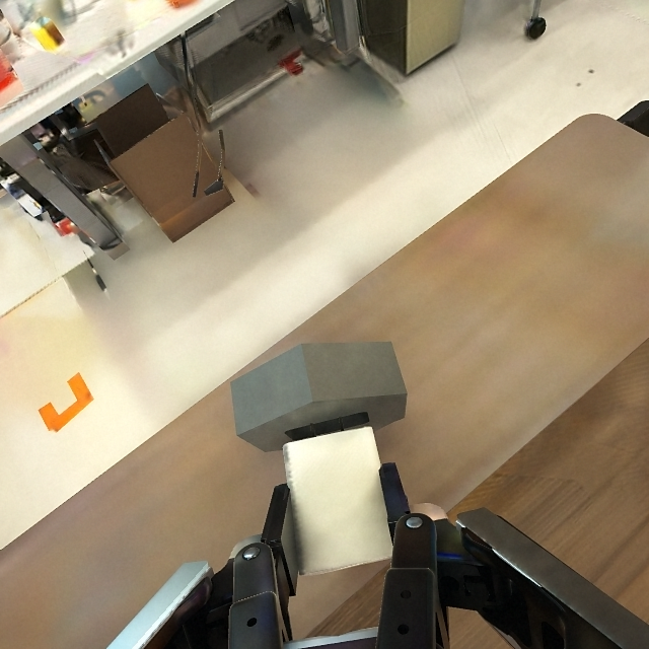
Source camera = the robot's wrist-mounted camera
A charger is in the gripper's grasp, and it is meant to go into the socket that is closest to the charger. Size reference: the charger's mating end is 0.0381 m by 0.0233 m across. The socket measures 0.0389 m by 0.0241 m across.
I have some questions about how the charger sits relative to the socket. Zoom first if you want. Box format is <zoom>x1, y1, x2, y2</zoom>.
<zoom>160, 360, 400, 600</zoom>
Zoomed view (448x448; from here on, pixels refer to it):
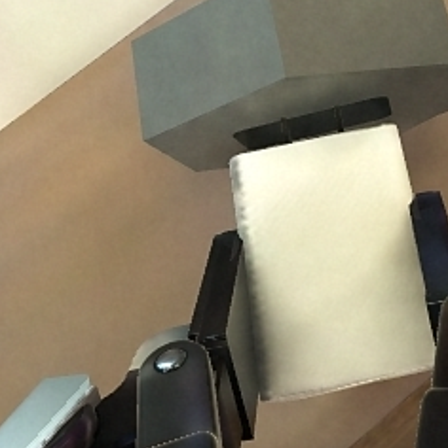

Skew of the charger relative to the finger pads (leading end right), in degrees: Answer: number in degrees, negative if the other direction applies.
-2

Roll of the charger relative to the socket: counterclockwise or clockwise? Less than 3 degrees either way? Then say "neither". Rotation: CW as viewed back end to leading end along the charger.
neither

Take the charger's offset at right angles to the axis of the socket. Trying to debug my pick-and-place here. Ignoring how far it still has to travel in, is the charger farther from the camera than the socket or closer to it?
Closer

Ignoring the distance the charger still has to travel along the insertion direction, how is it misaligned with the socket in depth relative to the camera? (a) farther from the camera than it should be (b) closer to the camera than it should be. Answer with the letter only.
b

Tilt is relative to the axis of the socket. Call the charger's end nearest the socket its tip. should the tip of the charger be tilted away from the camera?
no

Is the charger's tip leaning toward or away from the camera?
It's leaning away from the camera.

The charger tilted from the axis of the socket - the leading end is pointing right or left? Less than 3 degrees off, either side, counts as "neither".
neither

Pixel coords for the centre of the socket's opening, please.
(314, 124)

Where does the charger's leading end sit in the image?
(310, 114)

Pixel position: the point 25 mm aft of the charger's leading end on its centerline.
(330, 222)

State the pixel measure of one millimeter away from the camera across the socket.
0.9

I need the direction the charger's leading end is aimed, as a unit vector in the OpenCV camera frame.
[-0.18, -0.84, 0.51]

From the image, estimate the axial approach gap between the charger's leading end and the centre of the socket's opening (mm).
0.4

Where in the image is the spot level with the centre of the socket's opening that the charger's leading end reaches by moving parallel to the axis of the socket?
(310, 113)

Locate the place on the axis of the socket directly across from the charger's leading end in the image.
(315, 126)

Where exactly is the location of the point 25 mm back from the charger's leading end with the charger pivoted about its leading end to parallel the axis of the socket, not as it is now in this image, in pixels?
(333, 223)
